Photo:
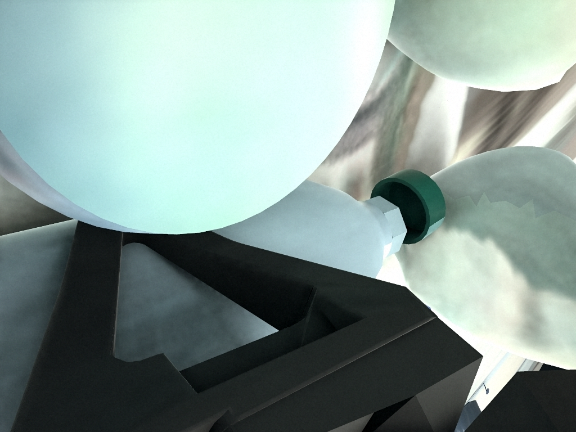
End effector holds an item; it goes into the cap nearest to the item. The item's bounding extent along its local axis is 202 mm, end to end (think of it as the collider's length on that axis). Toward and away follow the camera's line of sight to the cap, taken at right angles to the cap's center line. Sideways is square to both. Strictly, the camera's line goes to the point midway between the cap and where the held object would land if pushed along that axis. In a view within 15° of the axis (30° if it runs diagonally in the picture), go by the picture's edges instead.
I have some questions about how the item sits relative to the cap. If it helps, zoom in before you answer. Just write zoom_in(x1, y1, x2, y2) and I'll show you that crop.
zoom_in(240, 130, 430, 320)
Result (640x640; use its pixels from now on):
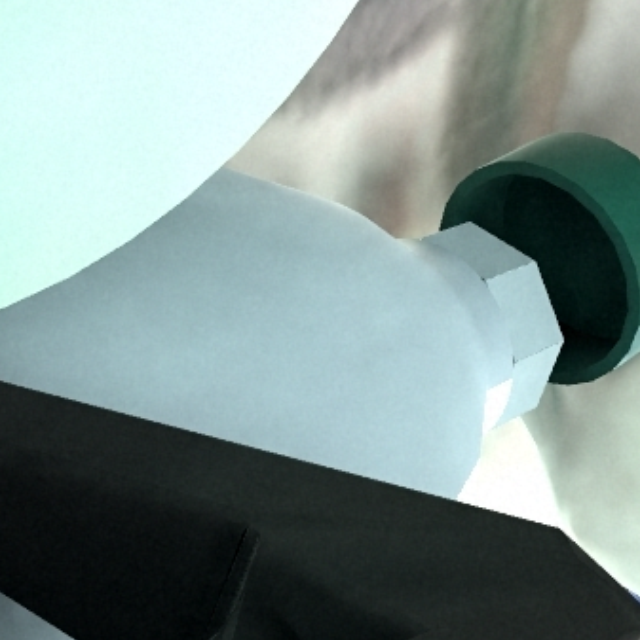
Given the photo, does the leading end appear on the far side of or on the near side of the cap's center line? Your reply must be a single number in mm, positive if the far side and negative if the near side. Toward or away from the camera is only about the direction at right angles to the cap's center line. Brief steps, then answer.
Leading end at (472, 322), cap at (533, 275)
Gap along the axis ≈ 11.9 mm
Pushed straight in, it lands at (524, 291)
Its miss has a component of 16.5 px to the far side
Scale that way ≈ 5.2 px/mm
Offset = 16.5 / 5.2 = 3.2 mm
=> 3.2
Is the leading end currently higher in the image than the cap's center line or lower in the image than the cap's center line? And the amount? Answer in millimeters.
Lower, 1.3 mm
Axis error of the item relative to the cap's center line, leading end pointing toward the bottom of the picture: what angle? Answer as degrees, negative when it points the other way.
5
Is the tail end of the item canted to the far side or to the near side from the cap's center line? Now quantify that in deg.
Near side, 7°
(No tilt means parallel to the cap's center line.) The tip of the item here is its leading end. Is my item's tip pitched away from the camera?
Yes.
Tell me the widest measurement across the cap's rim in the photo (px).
214 px
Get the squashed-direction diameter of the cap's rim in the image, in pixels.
158 px
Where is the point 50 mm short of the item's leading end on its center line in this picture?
(218, 428)
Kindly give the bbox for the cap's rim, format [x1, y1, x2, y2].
[448, 174, 627, 371]
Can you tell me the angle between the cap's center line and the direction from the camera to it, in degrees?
43°
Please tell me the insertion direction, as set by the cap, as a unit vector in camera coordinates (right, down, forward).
[0.74, -0.37, 0.56]
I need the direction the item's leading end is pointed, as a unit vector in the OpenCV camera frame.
[0.73, -0.23, 0.65]
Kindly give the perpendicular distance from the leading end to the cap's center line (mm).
3.4 mm
